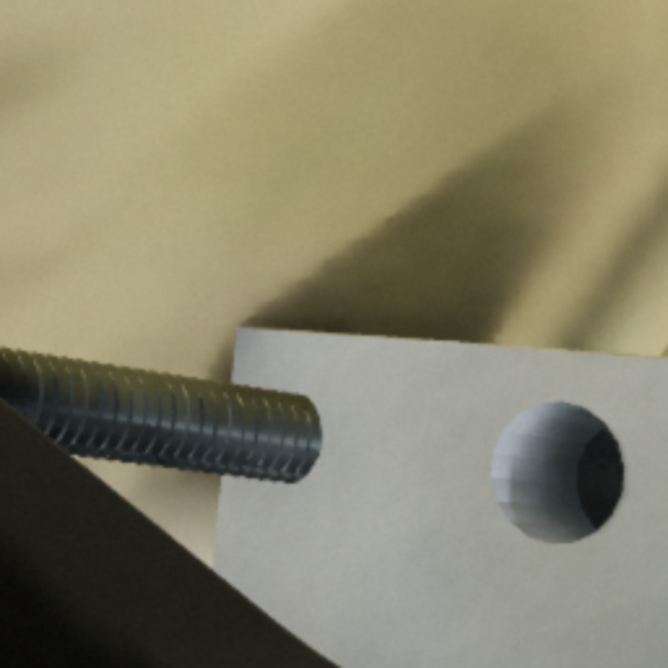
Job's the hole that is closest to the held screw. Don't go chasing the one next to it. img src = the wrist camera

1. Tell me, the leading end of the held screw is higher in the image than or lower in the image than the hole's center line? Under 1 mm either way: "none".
none
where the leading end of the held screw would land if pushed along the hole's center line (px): (527, 467)
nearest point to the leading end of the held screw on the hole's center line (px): (331, 445)
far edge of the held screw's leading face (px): (271, 436)

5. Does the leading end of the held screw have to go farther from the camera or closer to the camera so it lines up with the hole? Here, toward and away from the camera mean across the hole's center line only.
closer

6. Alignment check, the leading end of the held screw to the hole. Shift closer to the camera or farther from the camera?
closer

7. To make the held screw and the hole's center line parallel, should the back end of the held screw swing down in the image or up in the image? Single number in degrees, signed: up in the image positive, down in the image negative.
-1

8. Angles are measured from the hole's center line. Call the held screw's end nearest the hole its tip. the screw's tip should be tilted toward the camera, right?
no

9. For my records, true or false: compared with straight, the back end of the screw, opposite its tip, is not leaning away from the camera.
False
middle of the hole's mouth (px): (556, 472)
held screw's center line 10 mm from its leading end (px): (151, 418)
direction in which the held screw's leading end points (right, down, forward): [0.83, 0.18, 0.53]
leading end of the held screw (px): (299, 439)
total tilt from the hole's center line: 19°
